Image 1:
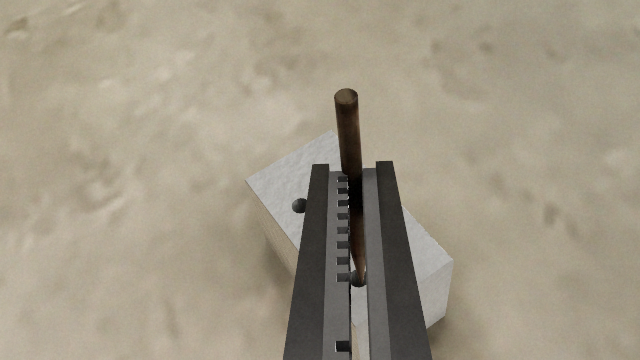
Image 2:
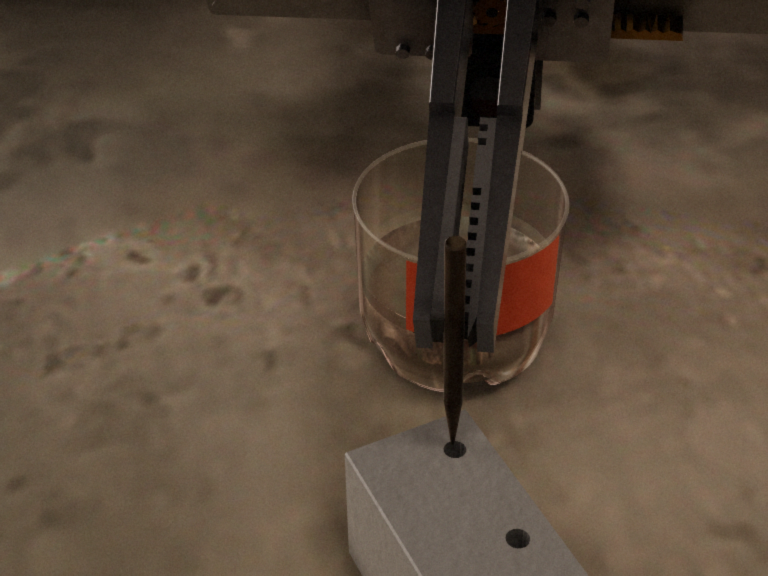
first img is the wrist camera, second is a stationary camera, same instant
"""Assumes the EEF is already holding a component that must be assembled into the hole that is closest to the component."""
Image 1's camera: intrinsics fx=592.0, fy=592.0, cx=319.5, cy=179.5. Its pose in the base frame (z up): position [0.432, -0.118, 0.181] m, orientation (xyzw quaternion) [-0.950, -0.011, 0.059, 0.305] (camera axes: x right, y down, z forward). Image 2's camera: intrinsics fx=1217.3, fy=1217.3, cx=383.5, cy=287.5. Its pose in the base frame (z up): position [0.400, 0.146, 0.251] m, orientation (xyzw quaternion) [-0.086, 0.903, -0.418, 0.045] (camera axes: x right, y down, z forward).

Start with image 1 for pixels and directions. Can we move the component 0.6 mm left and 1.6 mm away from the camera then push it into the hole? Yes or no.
No. Swing the component's top 5° towards the camera, pivoting on its leading end. Then make that move, and slide it straight in.

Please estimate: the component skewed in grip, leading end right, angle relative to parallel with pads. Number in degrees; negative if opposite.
1
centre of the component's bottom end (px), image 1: x=361, y=283
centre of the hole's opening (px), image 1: x=358, y=278
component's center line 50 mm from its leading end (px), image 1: x=350, y=152
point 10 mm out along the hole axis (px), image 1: x=356, y=260
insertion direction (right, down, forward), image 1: [0.11, 0.58, 0.81]
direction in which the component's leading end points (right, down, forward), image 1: [0.10, 0.65, 0.75]
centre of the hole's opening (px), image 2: x=454, y=449
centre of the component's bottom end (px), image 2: x=452, y=443
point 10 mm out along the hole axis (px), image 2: x=456, y=419
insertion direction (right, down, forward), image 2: [0.01, 0.76, 0.65]
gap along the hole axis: 0.3 mm
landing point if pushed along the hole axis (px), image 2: x=452, y=444
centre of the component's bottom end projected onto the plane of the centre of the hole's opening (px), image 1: x=361, y=283

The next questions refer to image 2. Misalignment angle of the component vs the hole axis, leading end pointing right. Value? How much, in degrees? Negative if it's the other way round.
1
